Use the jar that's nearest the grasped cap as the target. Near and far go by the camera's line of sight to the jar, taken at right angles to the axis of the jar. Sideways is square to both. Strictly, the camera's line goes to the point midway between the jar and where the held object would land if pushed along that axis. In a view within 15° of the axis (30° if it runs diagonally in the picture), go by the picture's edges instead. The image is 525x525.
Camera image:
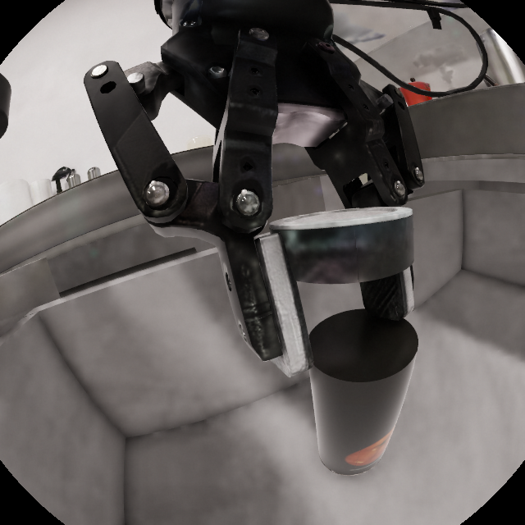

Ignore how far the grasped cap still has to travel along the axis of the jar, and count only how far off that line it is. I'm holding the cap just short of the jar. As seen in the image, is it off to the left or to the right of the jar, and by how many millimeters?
To the left, 4.6 mm
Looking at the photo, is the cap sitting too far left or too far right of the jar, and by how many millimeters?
Too far left, 4.6 mm
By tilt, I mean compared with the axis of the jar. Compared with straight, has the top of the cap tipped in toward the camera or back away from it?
It has tipped 4 degrees back away from the camera.
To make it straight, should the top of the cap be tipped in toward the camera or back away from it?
It should be tipped 4 degrees in toward the camera.
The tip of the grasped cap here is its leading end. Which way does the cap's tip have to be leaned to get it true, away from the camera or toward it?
Away
